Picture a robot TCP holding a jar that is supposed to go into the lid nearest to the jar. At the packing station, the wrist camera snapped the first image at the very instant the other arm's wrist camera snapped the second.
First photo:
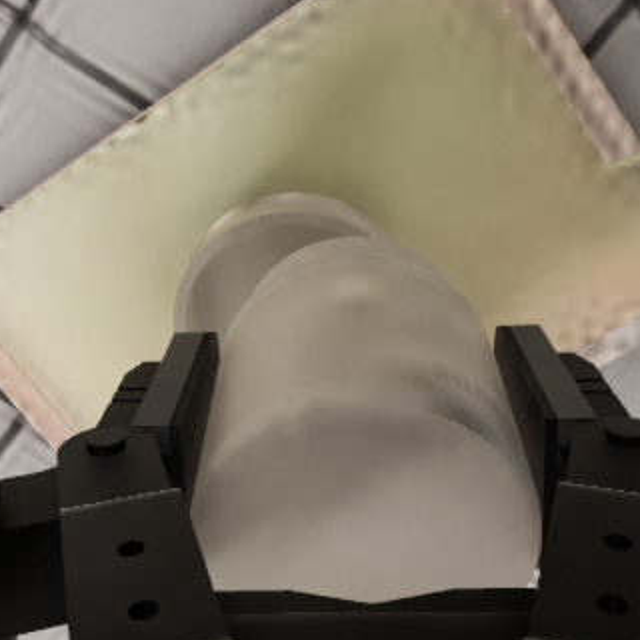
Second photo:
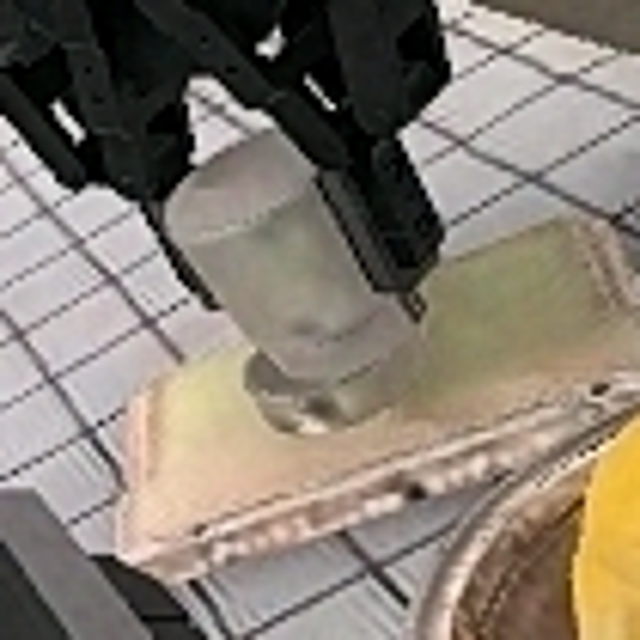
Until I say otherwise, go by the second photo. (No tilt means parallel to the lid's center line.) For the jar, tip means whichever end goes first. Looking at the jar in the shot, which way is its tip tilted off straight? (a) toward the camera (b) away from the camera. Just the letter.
b
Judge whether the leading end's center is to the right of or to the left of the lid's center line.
right
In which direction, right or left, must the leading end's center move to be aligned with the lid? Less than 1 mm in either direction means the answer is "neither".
left
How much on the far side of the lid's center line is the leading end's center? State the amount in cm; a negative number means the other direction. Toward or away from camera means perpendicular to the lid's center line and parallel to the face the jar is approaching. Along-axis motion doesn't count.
-0.77
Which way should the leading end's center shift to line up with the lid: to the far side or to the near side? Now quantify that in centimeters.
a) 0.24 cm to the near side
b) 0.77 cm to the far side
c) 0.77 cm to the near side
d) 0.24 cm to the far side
b
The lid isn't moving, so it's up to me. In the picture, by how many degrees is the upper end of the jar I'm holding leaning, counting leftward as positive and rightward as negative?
3°
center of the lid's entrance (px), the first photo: (294, 327)
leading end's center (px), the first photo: (354, 338)
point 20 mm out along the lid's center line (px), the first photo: (290, 378)
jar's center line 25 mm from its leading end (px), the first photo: (358, 419)
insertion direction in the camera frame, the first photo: [0.02, -0.31, 0.95]
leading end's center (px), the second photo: (349, 327)
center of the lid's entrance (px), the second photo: (323, 347)
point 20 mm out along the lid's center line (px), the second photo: (287, 289)
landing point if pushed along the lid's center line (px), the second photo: (359, 344)
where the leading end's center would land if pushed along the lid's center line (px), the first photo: (353, 325)
